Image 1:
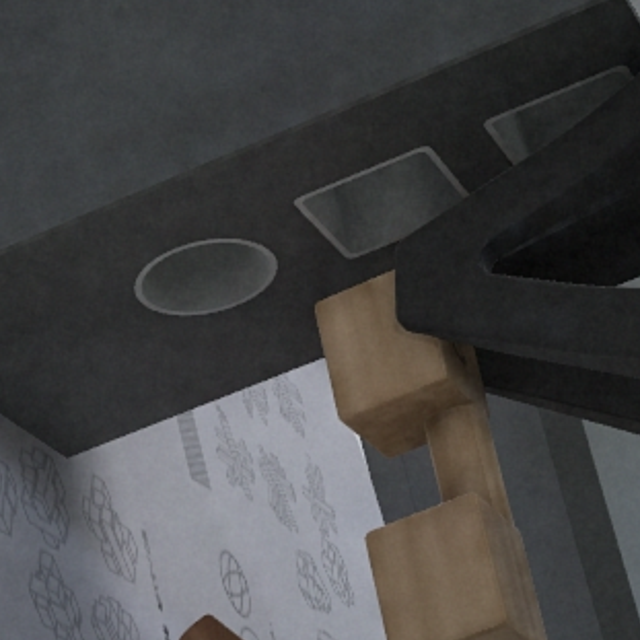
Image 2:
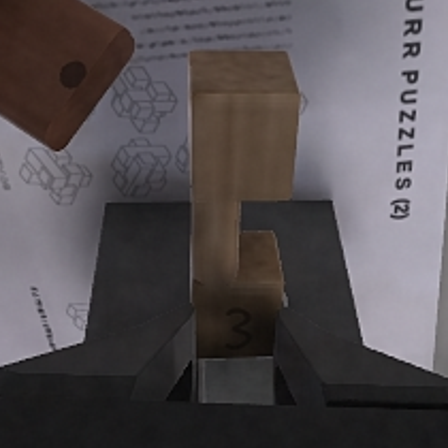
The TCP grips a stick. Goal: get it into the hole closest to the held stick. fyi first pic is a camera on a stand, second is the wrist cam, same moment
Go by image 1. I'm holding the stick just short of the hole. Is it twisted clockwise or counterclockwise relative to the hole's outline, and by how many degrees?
Counterclockwise, 2 degrees.

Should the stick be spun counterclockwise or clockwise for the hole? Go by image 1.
Clockwise

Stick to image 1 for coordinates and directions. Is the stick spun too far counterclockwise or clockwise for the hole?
Counterclockwise

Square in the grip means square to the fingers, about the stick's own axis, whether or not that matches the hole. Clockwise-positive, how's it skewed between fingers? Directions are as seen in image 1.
-6°

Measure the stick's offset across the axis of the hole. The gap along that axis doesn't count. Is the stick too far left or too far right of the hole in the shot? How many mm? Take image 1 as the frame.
Left, 3.6 mm

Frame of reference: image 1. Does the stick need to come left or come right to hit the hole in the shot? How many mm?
Right, 3.6 mm

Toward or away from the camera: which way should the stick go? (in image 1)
Toward the camera
